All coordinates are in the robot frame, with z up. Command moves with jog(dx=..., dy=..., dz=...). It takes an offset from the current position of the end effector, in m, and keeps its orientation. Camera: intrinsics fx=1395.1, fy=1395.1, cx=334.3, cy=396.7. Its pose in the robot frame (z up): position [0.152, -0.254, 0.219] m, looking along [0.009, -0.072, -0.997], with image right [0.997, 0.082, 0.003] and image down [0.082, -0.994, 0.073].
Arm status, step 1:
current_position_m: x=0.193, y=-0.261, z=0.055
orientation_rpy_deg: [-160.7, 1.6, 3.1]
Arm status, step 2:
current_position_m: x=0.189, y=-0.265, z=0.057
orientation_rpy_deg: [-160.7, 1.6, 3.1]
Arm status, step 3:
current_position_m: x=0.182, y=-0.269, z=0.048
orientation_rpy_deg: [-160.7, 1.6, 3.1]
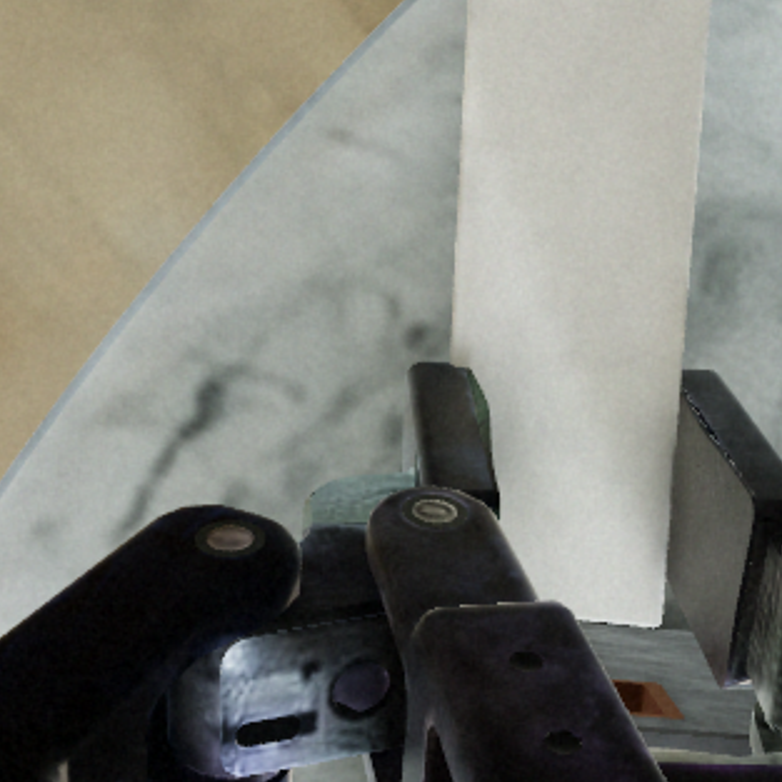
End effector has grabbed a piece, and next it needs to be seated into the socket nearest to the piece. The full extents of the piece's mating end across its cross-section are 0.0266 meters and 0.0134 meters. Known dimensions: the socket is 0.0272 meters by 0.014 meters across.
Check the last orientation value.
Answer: [-160.7, 1.6, 3.1]
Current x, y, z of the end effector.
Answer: x=0.182, y=-0.269, z=0.048
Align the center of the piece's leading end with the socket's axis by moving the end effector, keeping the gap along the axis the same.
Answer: jog(dx=0.002, dy=0.000, dz=-0.007)
